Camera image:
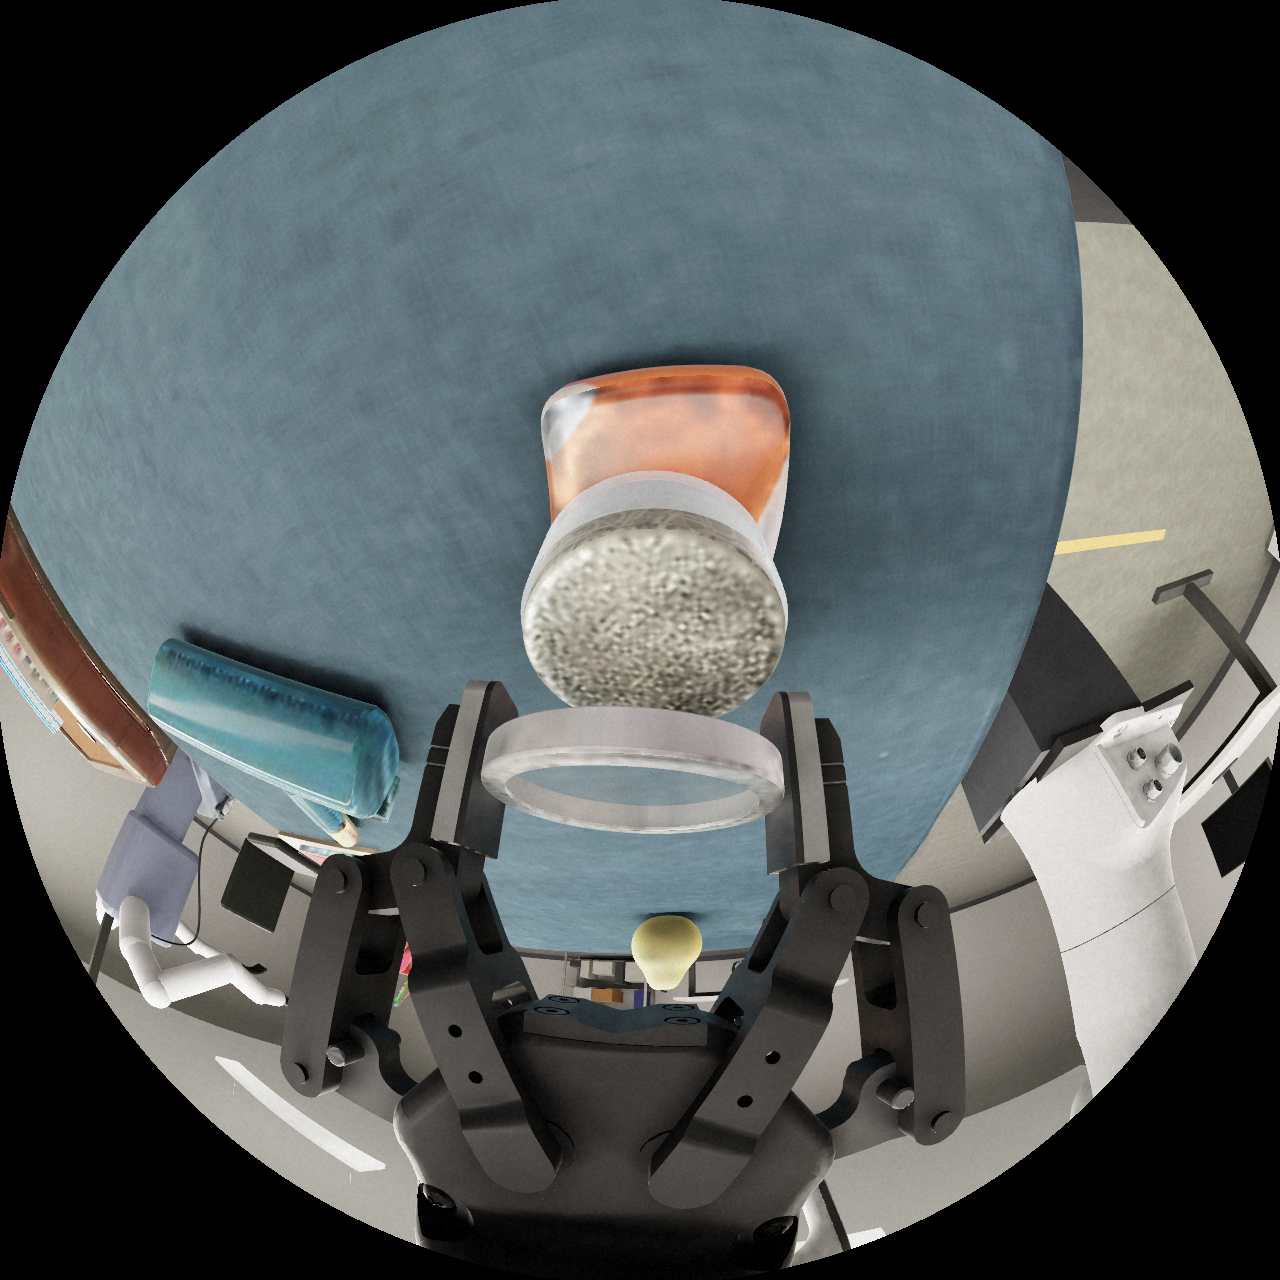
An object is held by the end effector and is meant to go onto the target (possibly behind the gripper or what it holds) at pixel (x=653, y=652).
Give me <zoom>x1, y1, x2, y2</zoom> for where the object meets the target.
<zoom>380, 430, 860, 910</zoom>
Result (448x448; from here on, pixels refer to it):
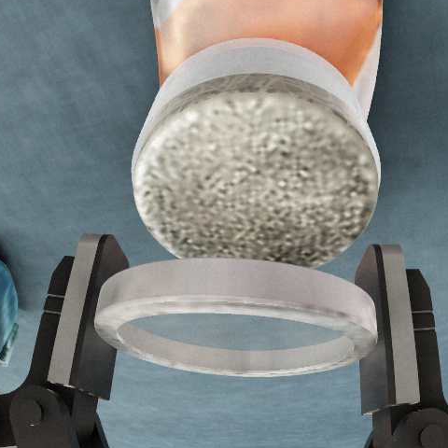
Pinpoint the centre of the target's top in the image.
(254, 207)
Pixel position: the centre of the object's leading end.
(236, 318)
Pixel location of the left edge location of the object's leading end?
(105, 307)
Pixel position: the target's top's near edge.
(260, 95)
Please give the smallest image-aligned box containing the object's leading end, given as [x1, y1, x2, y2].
[100, 257, 374, 351]
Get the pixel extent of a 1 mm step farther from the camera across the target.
3.3
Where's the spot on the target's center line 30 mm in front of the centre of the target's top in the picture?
(251, 324)
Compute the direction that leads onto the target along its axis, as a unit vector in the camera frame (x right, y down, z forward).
[0.04, -0.66, 0.75]
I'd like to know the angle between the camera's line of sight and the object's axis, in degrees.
72
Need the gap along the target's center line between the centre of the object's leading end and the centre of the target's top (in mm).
17.2
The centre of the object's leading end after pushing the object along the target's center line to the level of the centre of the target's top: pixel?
(239, 261)
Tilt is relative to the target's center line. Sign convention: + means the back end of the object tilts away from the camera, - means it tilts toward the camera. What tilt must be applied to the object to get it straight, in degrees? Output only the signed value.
-13
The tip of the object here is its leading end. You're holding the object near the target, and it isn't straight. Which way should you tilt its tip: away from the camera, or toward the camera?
away
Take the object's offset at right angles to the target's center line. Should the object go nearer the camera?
Yes
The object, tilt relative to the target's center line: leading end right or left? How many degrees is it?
1° right
